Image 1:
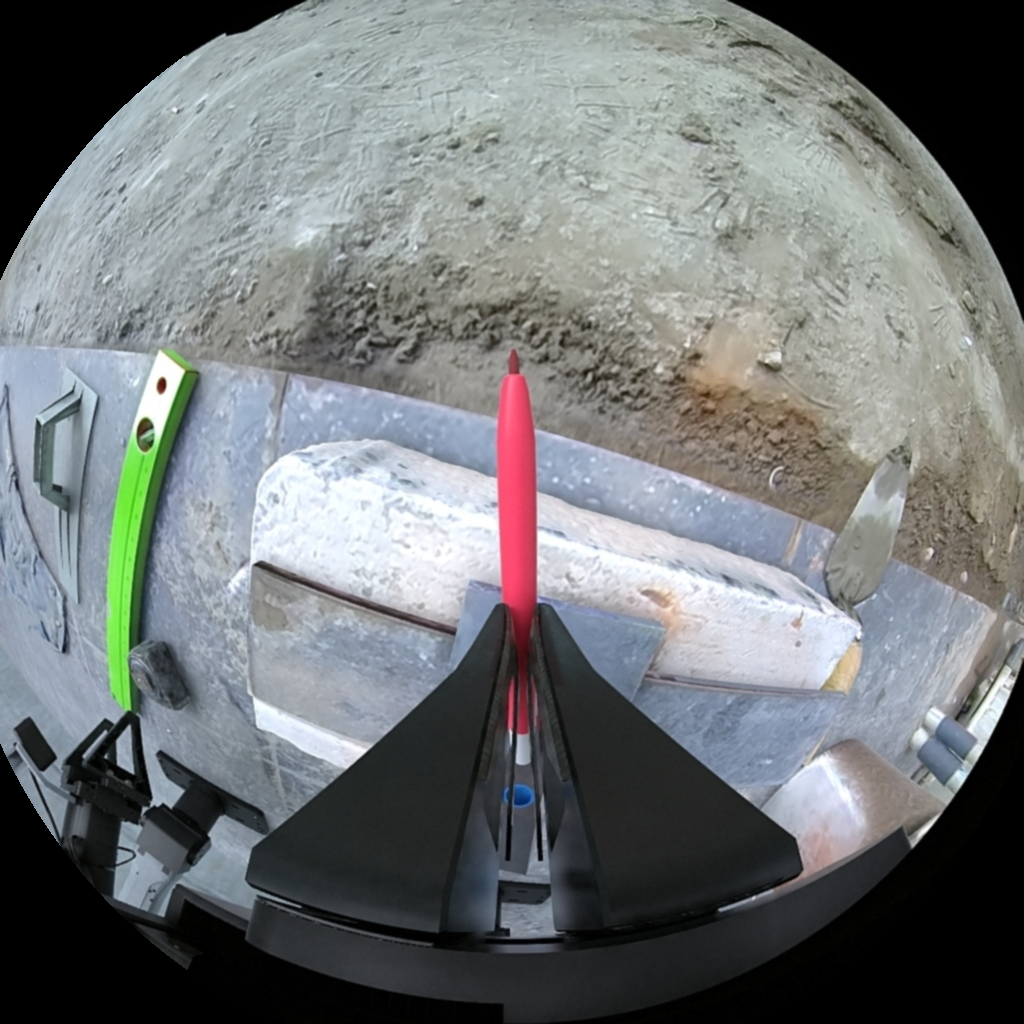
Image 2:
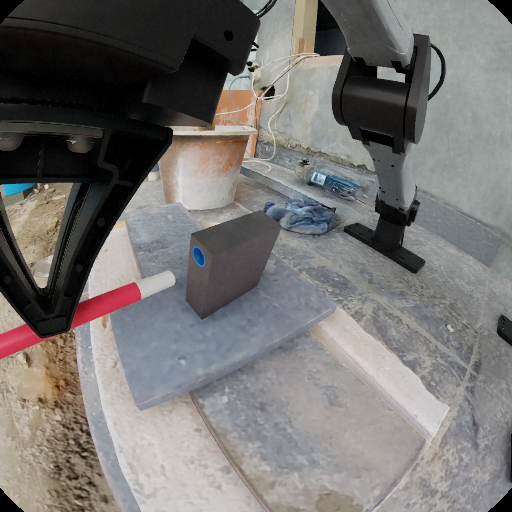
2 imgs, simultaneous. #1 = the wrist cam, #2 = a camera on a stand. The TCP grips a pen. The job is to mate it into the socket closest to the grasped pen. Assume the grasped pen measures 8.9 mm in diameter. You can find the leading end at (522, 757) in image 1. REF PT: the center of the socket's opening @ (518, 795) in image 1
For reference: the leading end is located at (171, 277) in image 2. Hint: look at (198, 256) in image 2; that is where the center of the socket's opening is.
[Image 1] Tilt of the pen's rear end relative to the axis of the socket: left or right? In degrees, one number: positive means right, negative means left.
-3
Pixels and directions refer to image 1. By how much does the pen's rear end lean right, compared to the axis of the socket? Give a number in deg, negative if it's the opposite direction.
-3
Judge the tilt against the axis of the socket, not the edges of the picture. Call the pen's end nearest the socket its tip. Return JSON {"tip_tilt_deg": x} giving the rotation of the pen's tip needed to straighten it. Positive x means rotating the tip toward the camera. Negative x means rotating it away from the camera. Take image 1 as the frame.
{"tip_tilt_deg": 8}
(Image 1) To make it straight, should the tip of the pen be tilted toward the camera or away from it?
The tip should be tilted 8° toward the camera.
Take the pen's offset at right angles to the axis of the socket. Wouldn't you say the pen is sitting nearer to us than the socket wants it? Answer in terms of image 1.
No
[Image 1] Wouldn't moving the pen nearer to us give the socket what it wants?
Yes
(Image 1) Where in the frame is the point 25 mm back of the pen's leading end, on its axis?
(521, 715)
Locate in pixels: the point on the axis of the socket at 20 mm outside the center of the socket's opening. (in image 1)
(522, 763)
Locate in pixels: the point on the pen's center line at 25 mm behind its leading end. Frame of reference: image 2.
(128, 294)
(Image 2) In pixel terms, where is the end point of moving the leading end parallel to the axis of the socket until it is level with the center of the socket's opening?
(198, 265)
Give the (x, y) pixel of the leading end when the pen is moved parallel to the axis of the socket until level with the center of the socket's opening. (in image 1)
(519, 784)
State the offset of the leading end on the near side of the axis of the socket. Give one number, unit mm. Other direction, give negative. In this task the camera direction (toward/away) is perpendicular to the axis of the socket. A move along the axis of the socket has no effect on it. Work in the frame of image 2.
-4.0
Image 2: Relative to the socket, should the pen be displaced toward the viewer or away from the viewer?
Toward the viewer
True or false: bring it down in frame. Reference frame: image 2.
False
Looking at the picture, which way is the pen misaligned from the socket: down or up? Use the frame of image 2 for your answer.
Down
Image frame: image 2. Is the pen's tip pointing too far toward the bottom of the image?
Yes
